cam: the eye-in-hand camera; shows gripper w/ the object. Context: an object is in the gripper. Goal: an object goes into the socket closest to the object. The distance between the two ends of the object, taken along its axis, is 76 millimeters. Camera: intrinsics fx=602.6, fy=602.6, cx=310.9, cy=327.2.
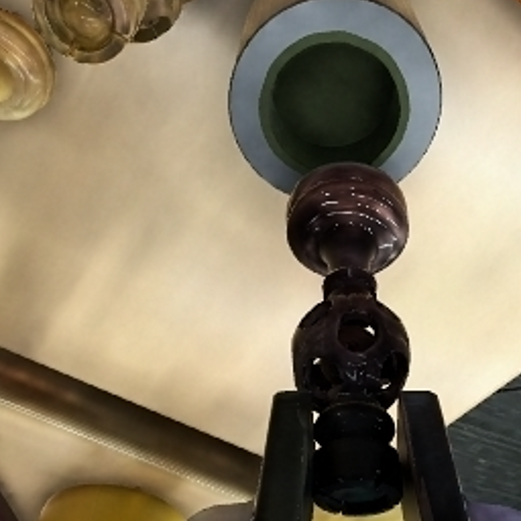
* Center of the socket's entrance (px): (335, 112)
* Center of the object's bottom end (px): (346, 210)
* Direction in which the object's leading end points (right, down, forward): [0.01, -0.78, 0.63]
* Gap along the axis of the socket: 1.11 cm
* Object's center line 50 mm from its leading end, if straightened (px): (358, 348)
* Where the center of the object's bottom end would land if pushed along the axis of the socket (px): (344, 188)
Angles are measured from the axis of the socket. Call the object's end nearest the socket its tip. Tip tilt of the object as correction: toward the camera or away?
As correction, the tip should be tilted 8° away from the camera.
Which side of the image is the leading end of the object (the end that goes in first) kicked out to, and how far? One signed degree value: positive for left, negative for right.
-2°
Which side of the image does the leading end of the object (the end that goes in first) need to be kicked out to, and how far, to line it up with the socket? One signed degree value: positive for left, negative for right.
2°
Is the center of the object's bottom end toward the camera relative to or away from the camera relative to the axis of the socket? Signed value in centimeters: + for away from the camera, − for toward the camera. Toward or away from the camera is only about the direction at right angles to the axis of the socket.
2.09
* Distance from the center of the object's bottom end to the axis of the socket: 2.10 cm
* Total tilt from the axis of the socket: 9°
